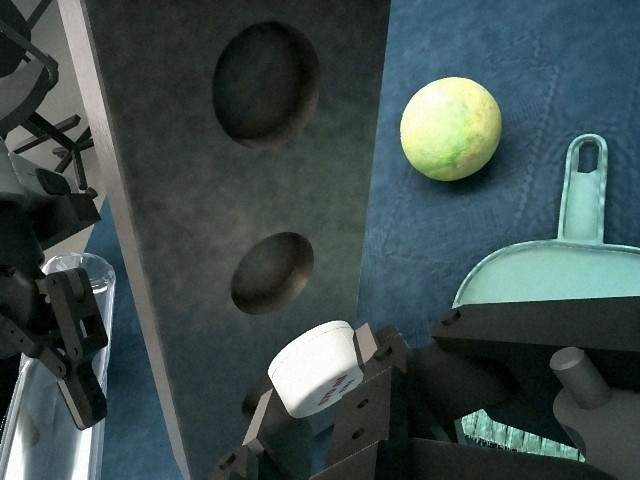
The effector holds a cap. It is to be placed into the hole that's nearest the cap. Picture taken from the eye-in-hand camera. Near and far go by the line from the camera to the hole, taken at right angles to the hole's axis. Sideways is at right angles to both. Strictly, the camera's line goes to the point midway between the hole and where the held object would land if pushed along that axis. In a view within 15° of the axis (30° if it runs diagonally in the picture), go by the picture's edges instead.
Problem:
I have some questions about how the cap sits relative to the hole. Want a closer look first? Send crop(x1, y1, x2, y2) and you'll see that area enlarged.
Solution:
crop(150, 200, 400, 450)
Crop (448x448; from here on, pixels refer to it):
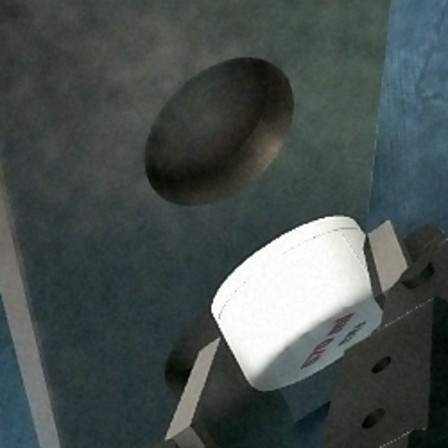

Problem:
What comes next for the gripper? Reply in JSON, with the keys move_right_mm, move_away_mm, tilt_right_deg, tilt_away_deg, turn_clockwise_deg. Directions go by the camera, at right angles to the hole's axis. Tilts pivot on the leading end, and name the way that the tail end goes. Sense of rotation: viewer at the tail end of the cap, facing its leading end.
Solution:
{"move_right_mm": 9.1, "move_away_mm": -8.7, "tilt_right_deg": 10, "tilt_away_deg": -13, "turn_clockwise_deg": 0}

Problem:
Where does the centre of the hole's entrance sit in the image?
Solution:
[223, 134]

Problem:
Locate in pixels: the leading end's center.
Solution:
[284, 266]

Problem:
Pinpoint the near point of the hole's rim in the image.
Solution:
[180, 85]

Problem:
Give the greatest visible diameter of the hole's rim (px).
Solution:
175

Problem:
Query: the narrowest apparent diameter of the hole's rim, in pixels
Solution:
118

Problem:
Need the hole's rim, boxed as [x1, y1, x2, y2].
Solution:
[144, 57, 293, 205]

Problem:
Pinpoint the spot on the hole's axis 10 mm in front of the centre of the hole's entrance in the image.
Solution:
[248, 159]

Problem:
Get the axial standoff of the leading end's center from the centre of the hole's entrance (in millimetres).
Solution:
29.1

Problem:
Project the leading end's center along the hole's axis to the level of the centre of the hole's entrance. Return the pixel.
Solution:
[210, 183]

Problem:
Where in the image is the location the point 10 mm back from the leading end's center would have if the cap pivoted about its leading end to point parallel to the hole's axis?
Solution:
[315, 301]
